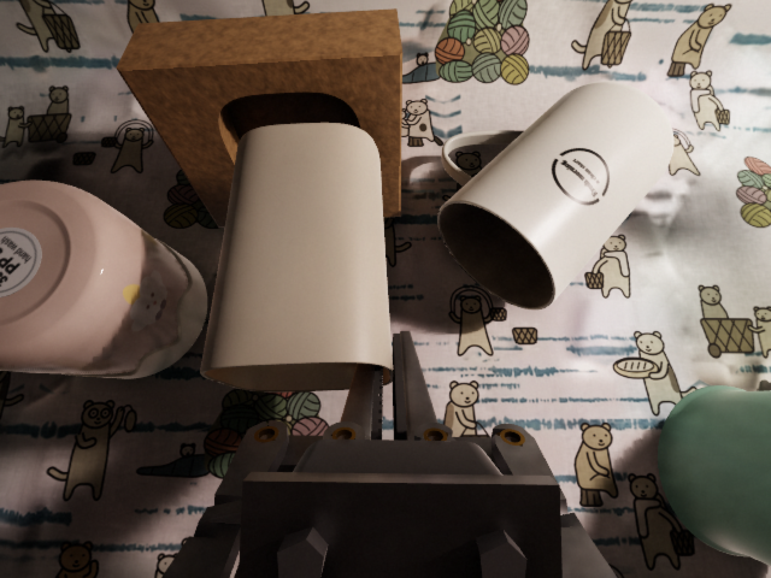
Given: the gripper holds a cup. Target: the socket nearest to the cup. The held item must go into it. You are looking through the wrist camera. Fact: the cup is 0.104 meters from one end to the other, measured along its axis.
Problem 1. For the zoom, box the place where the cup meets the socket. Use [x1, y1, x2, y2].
[130, 20, 530, 420]
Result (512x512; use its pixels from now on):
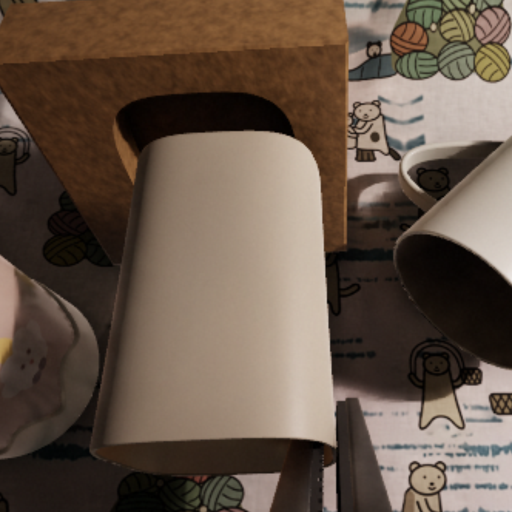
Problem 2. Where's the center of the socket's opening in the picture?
(214, 172)
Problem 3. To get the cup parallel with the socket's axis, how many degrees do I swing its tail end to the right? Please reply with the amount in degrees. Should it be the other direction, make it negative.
-1
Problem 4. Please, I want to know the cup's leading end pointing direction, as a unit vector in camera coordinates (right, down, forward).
[-0.04, -0.93, 0.37]
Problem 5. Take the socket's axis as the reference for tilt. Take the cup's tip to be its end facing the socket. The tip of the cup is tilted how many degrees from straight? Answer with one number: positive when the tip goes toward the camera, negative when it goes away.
+8°
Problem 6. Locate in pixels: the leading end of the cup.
(236, 192)
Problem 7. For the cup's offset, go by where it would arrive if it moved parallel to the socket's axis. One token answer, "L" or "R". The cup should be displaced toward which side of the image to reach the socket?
L
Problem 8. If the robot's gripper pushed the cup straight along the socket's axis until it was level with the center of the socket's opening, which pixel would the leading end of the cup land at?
(237, 173)
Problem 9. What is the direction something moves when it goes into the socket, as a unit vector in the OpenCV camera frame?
[-0.05, -0.87, 0.49]
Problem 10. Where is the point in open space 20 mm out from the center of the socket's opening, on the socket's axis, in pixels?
(211, 208)
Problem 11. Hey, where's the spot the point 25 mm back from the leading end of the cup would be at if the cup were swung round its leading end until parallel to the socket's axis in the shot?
(234, 241)
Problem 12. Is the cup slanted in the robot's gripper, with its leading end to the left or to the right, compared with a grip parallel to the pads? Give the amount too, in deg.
3° left
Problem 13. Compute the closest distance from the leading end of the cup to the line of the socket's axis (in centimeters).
0.93
